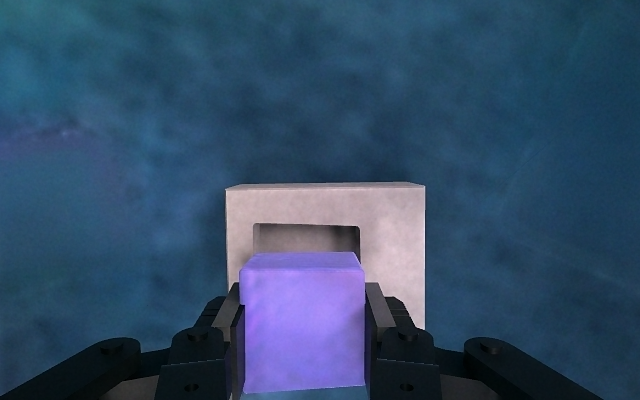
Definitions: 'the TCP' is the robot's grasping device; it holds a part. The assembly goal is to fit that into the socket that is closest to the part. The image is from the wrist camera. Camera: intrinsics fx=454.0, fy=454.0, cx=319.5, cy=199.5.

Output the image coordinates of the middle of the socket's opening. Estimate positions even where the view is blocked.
x=306, y=274
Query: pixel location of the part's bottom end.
x=306, y=298
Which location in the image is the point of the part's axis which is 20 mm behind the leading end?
x=305, y=315
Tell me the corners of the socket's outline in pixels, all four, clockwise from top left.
x=250, y=223, x=360, y=221, x=361, y=325, x=253, y=327
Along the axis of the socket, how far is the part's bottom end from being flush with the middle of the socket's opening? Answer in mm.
Can't tell exactly from nearly end-on: roughly 0 to 19 mm. A look from the side would settle it.
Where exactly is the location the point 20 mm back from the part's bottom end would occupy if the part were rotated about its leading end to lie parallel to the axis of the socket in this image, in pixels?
x=304, y=317
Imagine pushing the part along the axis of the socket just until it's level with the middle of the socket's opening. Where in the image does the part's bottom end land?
x=307, y=288
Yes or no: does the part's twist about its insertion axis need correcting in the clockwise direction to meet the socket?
Yes
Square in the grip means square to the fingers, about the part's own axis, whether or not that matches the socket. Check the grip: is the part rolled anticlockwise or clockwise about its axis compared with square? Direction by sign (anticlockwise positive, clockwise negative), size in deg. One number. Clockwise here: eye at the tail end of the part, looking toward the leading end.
+2.8
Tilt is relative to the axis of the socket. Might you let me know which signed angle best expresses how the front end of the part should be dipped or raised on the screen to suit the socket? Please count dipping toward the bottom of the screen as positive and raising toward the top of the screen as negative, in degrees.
-1.8°
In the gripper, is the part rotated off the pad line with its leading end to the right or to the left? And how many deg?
0.1° left
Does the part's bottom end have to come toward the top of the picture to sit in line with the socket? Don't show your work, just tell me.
Yes
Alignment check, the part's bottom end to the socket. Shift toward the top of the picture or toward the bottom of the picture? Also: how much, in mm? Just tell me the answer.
5.6 mm up
